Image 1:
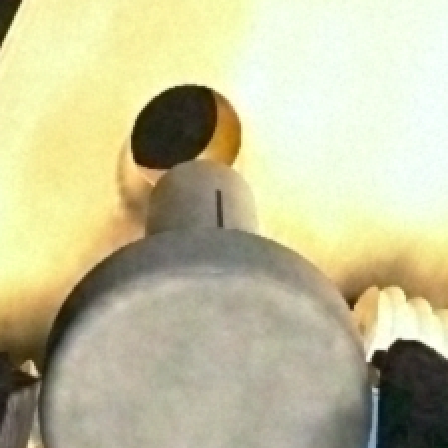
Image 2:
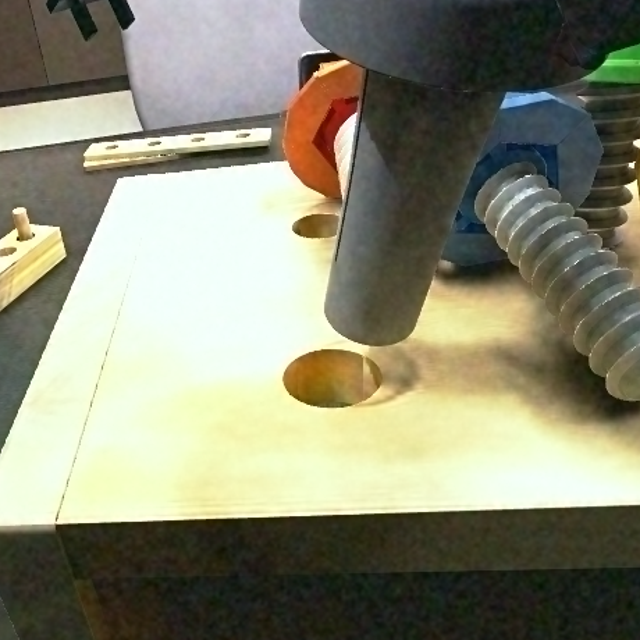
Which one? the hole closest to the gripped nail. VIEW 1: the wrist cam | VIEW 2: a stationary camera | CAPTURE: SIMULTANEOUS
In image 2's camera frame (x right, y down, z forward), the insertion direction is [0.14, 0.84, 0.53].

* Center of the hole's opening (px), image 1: [186, 139]
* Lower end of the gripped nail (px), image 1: [202, 209]
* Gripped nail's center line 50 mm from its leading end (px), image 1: [205, 398]
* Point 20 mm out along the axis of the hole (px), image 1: [229, 182]
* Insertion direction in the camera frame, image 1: [-0.25, -0.27, 0.93]
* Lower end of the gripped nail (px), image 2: [369, 314]
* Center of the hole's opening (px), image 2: [331, 376]
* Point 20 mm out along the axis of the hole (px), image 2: [326, 266]
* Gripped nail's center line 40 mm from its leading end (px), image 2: [436, 66]
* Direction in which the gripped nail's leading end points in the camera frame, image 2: [-0.01, 0.71, 0.71]
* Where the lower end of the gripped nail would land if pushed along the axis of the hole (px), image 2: [369, 364]
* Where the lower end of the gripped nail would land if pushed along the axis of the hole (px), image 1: [182, 187]
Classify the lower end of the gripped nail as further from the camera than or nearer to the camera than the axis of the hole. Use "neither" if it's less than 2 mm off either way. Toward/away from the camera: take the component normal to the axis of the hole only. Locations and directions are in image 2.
Further
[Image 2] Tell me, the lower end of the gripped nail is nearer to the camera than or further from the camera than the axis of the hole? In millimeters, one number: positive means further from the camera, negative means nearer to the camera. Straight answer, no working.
3.0
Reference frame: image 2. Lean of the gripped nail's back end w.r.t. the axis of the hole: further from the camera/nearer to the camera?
Nearer
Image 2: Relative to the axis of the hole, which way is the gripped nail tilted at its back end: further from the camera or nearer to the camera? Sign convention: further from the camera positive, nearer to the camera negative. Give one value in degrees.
-11
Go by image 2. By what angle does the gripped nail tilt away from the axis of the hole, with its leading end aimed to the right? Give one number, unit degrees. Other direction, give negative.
-11
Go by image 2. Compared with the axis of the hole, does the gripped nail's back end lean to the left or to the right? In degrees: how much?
Right, 11°
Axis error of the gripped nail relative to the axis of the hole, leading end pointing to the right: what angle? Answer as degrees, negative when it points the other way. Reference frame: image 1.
15
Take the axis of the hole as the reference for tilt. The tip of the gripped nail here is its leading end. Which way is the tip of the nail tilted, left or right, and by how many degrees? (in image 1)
Right, 15 degrees
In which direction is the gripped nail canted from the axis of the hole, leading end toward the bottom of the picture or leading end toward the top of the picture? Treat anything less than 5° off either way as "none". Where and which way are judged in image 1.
none
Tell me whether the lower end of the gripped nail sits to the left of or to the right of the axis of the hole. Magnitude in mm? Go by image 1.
Left, 0.6 mm
